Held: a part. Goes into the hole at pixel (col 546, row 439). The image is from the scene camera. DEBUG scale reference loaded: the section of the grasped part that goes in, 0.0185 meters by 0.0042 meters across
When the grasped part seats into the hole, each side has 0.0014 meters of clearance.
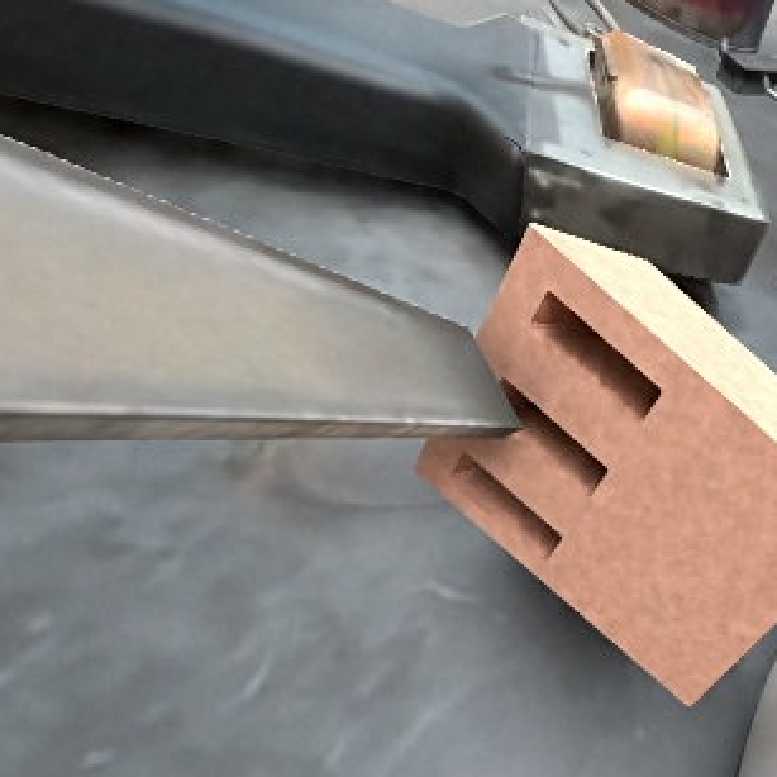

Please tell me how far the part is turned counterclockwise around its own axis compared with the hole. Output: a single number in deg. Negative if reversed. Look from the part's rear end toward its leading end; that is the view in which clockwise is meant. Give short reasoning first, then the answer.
Across its leading end, its midline runs from [457, 332] to [513, 434]
Matched to the hole, that would run from [442, 345] to [528, 421]
So it's rolled about 21° clockwise
Final answer: -21
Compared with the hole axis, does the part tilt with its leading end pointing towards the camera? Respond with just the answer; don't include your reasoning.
No
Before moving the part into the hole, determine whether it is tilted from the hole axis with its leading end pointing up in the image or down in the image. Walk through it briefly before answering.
Leading end at [485, 383]
30 mm back along its center line: [253, 336]
If it were straight, that would be at [219, 408]
The difference has a component of 66.2 px up in the image
At about 12.7 px/mm, that's 66.2 / 12.7 = 5.2 mm
Its rear end leans asin(5.2 / 30) = 10° that way, so its leading end points down in the image
Final answer: Down
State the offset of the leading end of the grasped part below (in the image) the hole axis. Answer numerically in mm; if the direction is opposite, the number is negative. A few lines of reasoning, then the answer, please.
Leading end at [485, 383], hole at [546, 439]
Gap along the axis ≈ 2.5 mm
Pushed straight in, it lands at [498, 382]
Its miss has a component of 65.1 px up in the image
Scale that way ≈ 6.83 px/mm
Offset = 65.1 / 6.83 = 9.5 mm
Final answer: -9.5
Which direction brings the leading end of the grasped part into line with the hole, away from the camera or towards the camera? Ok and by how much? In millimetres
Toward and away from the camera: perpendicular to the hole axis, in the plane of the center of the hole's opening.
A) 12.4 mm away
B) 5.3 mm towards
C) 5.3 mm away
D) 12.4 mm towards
B
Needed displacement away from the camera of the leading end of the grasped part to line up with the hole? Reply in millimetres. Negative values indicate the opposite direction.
-5.3
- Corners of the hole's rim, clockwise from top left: [502, 375], [609, 469], [588, 501], [484, 410]
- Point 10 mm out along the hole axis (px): [495, 453]
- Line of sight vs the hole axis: 40 degrees
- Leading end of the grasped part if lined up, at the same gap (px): [534, 442]
